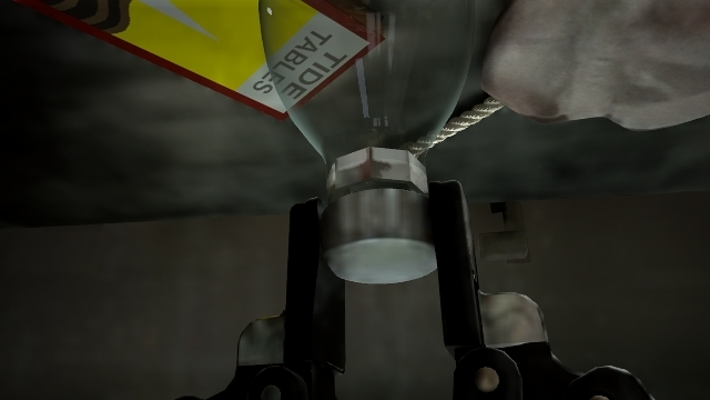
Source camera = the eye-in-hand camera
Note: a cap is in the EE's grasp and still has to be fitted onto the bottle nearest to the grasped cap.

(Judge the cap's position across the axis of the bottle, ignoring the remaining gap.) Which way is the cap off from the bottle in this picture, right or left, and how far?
Right, 0.7 mm

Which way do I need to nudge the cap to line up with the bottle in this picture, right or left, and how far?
Left, 0.7 mm

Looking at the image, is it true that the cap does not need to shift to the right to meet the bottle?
Yes

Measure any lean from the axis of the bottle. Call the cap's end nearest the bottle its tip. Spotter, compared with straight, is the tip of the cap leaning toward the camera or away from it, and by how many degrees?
Away from the camera, 2°

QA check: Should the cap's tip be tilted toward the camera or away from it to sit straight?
The tip should be tilted 2° toward the camera.

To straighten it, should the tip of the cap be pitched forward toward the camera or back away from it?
The tip should be pitched forward toward the camera.

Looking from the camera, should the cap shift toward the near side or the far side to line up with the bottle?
Near side

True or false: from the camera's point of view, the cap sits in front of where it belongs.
False
